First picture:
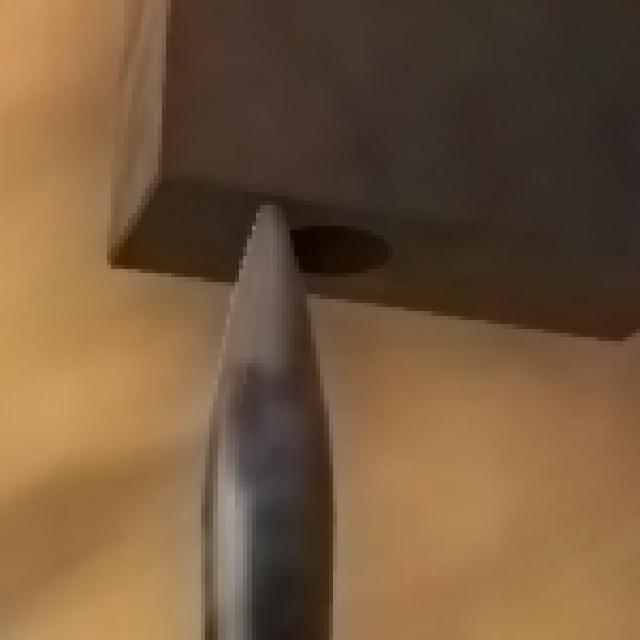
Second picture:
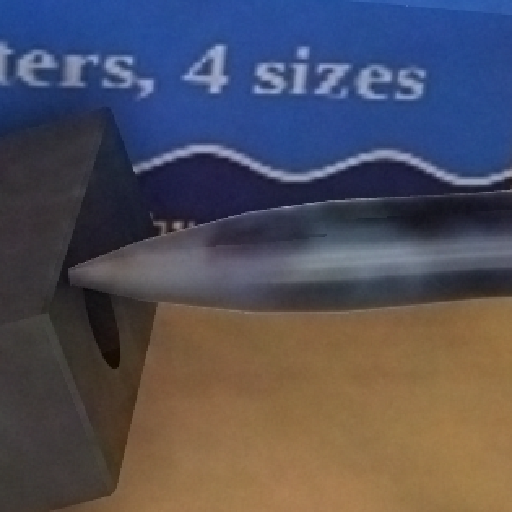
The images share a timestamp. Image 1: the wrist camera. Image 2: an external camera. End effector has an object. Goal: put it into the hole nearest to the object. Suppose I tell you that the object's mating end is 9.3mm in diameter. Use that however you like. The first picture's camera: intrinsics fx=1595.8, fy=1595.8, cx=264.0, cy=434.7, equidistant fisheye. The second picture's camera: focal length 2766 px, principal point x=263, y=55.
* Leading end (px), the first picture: x=270, y=205
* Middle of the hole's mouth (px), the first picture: x=330, y=251
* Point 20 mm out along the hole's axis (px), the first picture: x=327, y=491
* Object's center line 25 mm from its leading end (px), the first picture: x=267, y=540
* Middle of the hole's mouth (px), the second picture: x=101, y=316
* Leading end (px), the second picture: x=69, y=276
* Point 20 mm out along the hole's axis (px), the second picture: x=313, y=257
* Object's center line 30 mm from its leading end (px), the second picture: x=414, y=251
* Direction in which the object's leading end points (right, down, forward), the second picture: [-1.00, 0.07, -0.01]
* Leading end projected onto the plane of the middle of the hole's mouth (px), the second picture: x=63, y=277
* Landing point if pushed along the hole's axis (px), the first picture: x=270, y=199

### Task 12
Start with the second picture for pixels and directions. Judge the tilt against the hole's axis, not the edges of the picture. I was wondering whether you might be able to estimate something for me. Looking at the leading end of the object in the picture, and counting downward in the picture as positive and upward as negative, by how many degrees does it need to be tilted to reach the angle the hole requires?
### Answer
+11.4°

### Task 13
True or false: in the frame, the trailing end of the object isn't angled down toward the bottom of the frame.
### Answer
False

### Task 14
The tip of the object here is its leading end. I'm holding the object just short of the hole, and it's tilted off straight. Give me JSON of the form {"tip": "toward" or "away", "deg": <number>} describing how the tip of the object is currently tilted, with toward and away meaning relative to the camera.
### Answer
{"tip": "toward", "deg": 10.6}

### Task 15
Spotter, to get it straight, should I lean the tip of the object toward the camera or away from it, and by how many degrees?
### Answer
Away from the camera, 10.6°

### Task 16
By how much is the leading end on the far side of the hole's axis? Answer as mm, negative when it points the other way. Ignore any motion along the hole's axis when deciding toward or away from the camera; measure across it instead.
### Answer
-10

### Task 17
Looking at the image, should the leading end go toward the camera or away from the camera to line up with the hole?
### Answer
Away
